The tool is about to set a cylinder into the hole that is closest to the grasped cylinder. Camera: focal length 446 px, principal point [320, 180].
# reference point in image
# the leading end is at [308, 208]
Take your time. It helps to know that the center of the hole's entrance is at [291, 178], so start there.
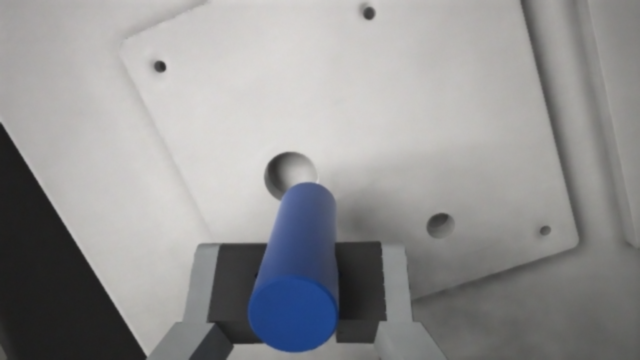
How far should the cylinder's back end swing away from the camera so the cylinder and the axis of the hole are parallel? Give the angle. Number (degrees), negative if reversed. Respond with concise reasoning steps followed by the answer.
Leading end at [308, 208]
30 mm back along its center line: [300, 262]
If it were straight, that would be at [301, 262]
The difference has a component of 0.1 px further from the camera
At about 4.24 px/mm, that's 0.1 / 4.24 = 0.0 mm
Its back end leans asin(0.0 / 30) = 0° that way
So: 0

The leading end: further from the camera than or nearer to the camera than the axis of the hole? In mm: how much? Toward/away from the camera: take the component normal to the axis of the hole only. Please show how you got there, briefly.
Leading end at [308, 208], hole at [291, 178]
Gap along the axis ≈ 16.9 mm
Pushed straight in, it lands at [311, 188]
Its miss has a component of 5.5 px further from the camera
Scale that way ≈ 3.06 px/mm
Offset = 5.5 / 3.06 = 1.8 mm
So: Further, 1.8 mm
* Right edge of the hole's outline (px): [318, 183]
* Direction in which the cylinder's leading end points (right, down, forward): [0.03, -0.31, 0.95]
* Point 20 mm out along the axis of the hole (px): [284, 201]
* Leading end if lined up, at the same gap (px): [286, 197]
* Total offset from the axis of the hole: 6.9 mm
